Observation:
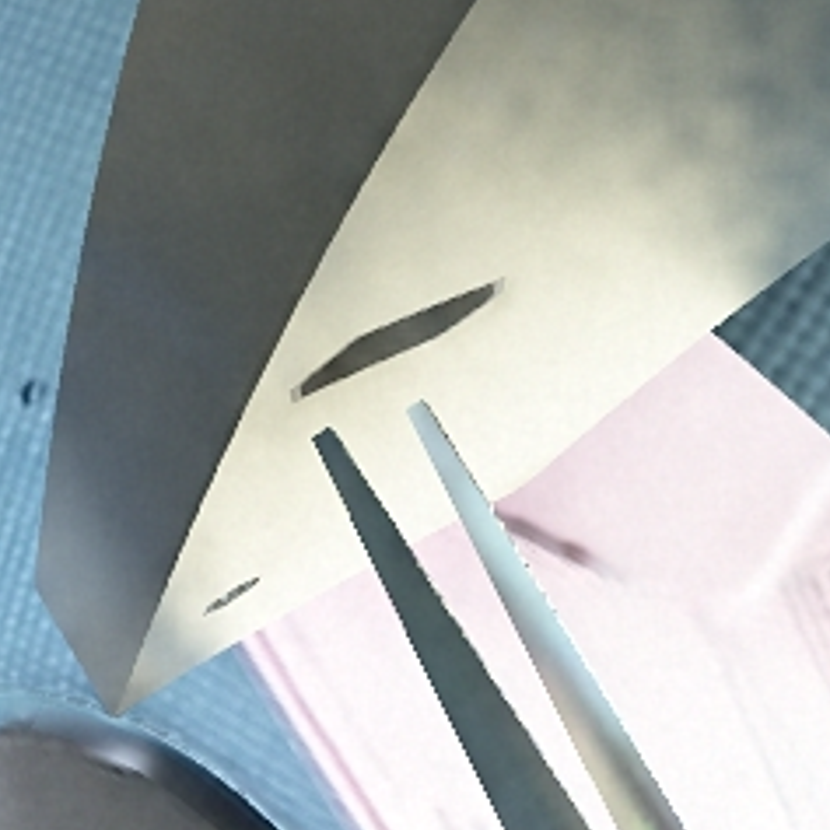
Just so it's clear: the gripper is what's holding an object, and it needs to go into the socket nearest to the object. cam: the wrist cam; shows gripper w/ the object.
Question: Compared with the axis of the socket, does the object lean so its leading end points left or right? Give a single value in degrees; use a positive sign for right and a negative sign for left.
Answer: 0
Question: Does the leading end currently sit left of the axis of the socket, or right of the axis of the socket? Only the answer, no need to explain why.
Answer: left
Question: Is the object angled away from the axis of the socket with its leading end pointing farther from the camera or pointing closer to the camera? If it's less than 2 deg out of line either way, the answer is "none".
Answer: farther
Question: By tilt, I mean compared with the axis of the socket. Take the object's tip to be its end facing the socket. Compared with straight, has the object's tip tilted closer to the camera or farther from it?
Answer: Farther from the camera.
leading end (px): [368, 417]
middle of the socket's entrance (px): [398, 337]
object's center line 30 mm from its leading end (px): [568, 763]
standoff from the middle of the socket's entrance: 4.2 mm
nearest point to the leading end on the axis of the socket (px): [426, 384]
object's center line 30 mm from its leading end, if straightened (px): [574, 766]
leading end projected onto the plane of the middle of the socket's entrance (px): [341, 370]
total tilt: 14 deg
